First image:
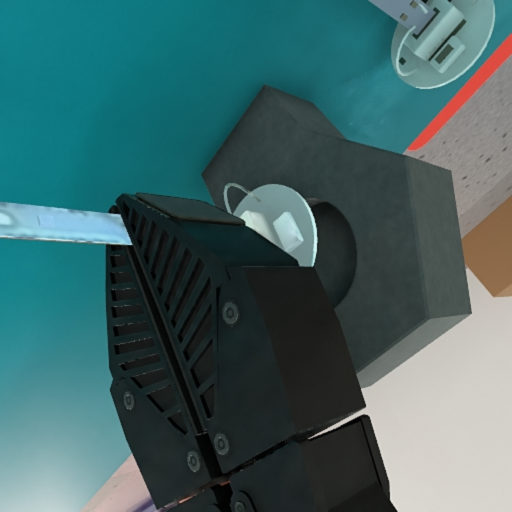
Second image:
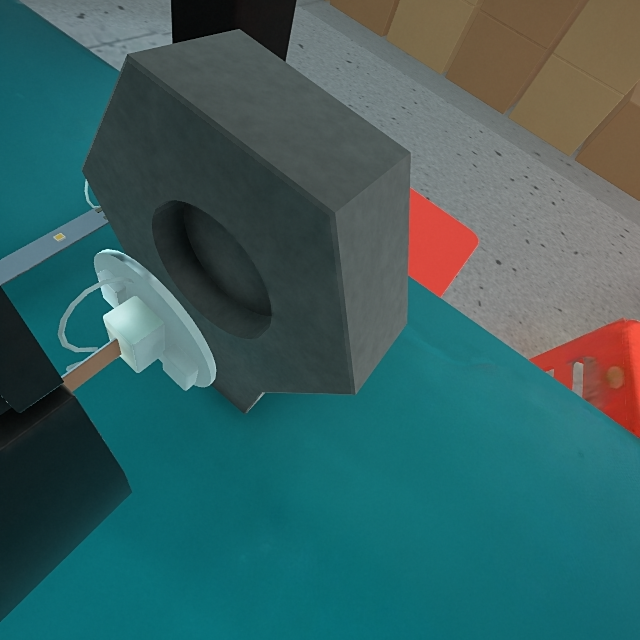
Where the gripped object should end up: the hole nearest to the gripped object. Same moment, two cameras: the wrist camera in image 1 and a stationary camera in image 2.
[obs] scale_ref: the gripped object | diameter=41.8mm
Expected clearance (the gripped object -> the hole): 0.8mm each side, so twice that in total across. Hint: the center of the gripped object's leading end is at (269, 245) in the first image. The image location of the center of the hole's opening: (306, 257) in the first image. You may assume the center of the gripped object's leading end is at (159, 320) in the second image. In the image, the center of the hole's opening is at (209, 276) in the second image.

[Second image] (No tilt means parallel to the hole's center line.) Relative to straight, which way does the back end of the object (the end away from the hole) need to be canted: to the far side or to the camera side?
Camera side

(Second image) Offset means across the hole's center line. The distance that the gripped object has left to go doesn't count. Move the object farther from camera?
No

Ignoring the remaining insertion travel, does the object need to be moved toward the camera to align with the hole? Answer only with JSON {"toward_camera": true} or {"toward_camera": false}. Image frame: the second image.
{"toward_camera": true}
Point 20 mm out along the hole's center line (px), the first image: (268, 256)
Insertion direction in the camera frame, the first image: [0.71, 0.03, 0.71]
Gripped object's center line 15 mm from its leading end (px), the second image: (106, 357)
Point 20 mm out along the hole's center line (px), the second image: (149, 319)
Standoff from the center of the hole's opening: 17.0 mm
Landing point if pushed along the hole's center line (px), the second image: (207, 285)
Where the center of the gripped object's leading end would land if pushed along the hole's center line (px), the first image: (301, 247)

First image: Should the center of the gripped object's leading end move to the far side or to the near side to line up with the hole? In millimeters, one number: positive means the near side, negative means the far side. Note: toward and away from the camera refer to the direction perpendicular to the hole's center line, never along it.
2.6

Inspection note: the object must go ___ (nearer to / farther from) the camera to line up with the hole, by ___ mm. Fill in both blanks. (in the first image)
Nearer to, 2.6 mm
